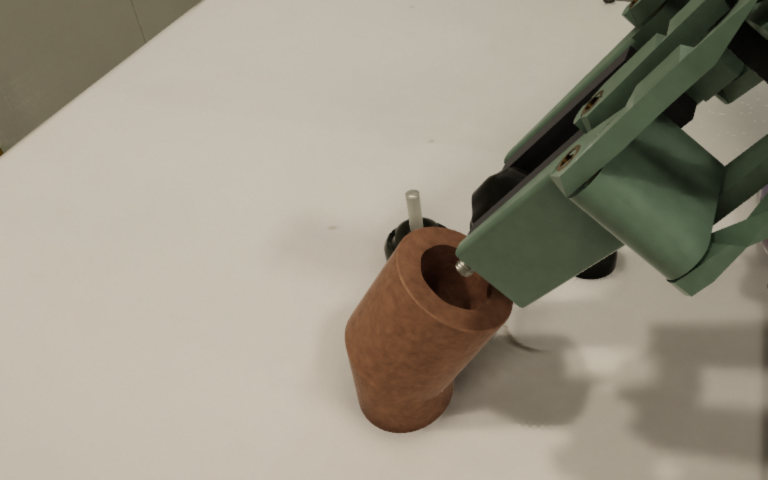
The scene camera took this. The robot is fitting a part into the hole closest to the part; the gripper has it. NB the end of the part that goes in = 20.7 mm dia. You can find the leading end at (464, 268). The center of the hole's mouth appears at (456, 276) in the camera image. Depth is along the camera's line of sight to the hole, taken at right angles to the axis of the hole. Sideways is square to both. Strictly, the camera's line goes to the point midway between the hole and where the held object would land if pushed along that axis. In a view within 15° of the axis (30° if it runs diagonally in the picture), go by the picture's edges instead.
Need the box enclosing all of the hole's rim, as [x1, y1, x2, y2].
[420, 244, 491, 309]
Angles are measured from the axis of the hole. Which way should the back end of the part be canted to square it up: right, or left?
It should be canted left.
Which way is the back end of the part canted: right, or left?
It's canted right.
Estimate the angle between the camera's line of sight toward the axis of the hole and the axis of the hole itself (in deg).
49°
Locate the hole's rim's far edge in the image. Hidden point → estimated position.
(472, 256)
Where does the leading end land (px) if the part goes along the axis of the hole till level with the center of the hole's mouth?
(457, 276)
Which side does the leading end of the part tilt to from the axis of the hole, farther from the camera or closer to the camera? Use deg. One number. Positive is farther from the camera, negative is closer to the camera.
+5
